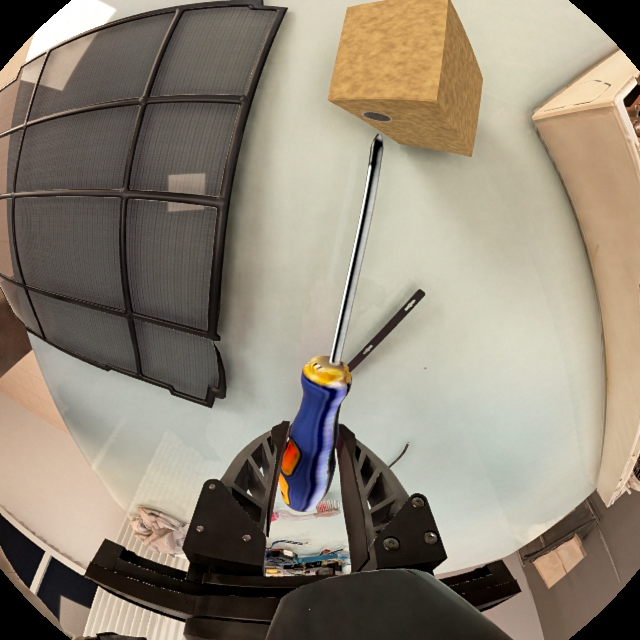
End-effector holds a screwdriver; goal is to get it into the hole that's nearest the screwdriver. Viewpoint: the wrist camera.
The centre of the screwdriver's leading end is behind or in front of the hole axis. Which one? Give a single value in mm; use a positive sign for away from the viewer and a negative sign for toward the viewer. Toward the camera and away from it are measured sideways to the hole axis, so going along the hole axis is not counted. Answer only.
0

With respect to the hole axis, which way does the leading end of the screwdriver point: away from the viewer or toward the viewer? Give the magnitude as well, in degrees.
Away, 7°
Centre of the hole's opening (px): [377, 116]
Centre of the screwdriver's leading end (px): [379, 134]
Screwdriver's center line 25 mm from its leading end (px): [368, 193]
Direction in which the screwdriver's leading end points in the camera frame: [0.17, -0.93, -0.33]
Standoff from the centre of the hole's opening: 7 mm
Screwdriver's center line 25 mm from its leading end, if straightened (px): [367, 193]
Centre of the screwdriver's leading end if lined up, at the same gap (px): [374, 133]
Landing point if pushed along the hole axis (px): [382, 117]
